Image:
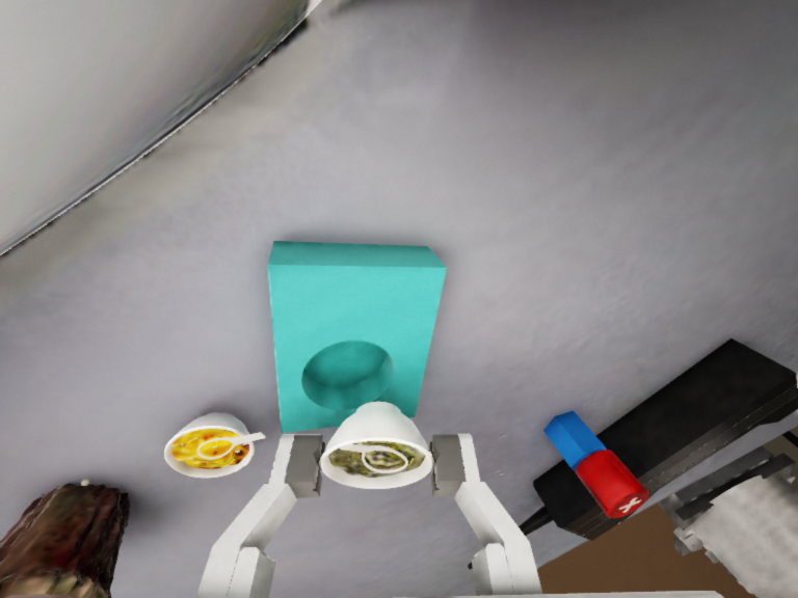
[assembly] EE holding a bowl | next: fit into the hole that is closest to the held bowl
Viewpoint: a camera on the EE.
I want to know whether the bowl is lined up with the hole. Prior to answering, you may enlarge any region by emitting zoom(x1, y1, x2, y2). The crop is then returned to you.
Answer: zoom(270, 310, 500, 540)
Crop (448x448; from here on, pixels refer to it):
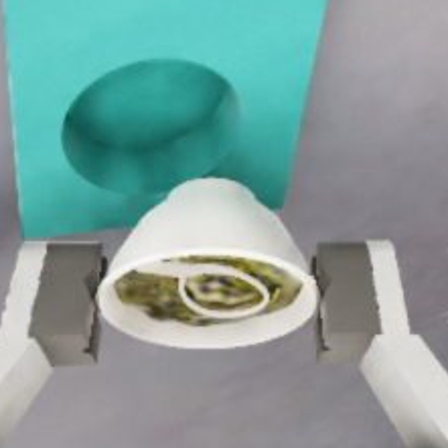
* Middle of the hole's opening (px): [155, 130]
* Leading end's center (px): [211, 202]
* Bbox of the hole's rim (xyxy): [61, 58, 242, 194]
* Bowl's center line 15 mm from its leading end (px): [209, 271]
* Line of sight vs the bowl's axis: 59°
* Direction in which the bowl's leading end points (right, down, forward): [-0.02, -0.64, 0.77]
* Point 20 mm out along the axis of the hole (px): [165, 198]
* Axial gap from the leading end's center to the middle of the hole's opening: 18.0 mm
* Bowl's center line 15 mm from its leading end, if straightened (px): [225, 262]
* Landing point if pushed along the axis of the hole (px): [197, 144]
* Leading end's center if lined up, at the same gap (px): [164, 190]
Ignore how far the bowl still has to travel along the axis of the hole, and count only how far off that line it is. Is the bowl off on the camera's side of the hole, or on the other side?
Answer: the other side
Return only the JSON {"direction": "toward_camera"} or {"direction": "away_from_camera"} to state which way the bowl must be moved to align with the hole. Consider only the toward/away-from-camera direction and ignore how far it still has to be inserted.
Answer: {"direction": "toward_camera"}
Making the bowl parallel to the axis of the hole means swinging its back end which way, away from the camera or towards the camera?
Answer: Towards
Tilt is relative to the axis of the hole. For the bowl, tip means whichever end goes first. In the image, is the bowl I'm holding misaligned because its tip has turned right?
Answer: Yes
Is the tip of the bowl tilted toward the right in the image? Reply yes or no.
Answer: yes
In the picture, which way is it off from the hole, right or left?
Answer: right
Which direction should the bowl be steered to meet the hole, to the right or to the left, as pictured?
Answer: It should be steered to the left.
